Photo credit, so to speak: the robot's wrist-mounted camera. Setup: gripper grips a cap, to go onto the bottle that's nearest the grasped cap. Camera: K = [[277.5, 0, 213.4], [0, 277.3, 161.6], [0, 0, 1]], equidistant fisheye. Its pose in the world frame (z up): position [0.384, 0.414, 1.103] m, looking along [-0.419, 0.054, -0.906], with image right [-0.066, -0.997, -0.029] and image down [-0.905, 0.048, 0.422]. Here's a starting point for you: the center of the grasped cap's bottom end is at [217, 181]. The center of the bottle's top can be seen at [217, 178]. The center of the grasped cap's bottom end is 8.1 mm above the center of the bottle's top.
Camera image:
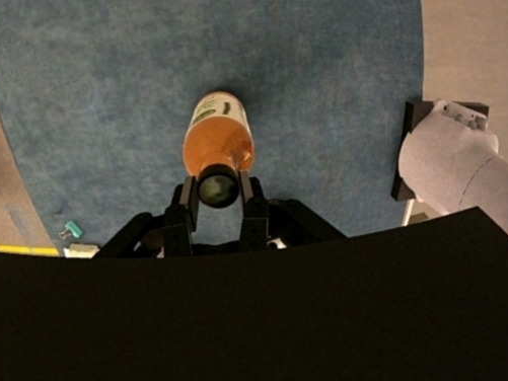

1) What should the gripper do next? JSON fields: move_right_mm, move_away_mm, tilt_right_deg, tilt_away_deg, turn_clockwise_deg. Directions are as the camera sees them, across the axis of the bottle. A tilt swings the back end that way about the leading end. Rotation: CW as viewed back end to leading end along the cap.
{"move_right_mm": -0.4, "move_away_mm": 1.7, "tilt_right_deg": 0, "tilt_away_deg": -1, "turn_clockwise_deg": 0}
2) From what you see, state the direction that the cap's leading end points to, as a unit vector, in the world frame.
[0.01, 0.00, -1.00]
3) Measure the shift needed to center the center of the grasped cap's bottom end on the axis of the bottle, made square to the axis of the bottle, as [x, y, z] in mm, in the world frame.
[-1.6, 0.5, 0.0]
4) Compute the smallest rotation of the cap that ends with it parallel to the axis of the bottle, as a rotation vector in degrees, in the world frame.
[0, 1, 0]
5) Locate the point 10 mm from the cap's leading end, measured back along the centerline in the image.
[217, 188]
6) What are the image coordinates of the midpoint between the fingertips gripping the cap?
[217, 189]
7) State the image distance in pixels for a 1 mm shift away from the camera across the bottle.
1.2
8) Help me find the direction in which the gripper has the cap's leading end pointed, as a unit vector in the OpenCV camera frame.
[0.03, -0.43, 0.90]
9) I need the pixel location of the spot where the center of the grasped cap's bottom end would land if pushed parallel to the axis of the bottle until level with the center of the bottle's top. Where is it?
[218, 176]
